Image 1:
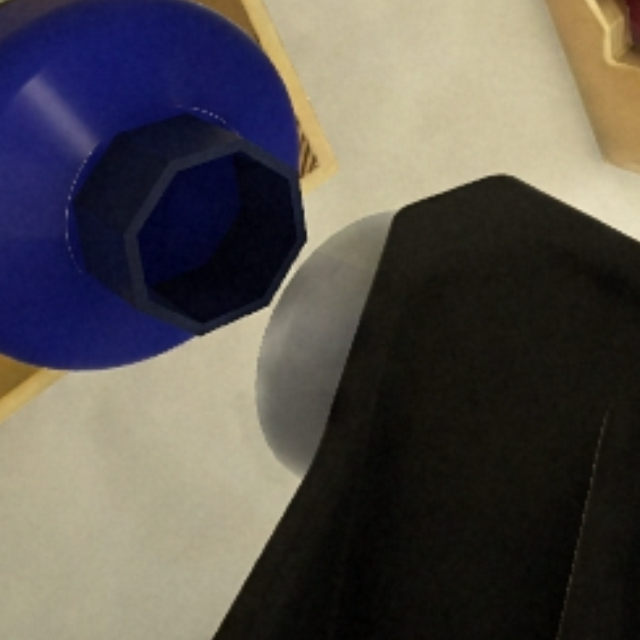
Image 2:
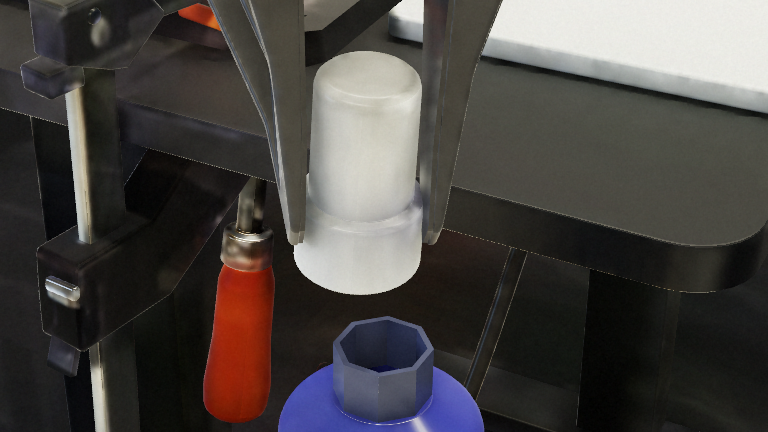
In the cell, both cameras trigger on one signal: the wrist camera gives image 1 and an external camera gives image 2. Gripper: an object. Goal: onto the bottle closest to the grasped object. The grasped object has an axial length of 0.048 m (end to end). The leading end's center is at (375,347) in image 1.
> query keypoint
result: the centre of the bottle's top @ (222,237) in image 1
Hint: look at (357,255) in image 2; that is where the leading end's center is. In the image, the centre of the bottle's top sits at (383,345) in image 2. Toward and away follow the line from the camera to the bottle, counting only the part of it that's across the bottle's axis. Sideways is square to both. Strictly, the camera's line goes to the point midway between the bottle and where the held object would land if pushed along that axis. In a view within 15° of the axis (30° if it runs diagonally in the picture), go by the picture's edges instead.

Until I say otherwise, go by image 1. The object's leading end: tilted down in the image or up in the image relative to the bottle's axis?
down
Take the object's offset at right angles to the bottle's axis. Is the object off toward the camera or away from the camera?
away from the camera
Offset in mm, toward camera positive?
-6.1 mm
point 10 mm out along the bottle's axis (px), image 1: (267,263)
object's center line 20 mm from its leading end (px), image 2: (360,183)
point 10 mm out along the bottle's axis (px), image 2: (383,310)
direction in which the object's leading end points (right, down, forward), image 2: [-0.05, 0.81, 0.59]
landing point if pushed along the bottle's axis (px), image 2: (356,344)
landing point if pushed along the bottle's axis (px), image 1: (250,272)
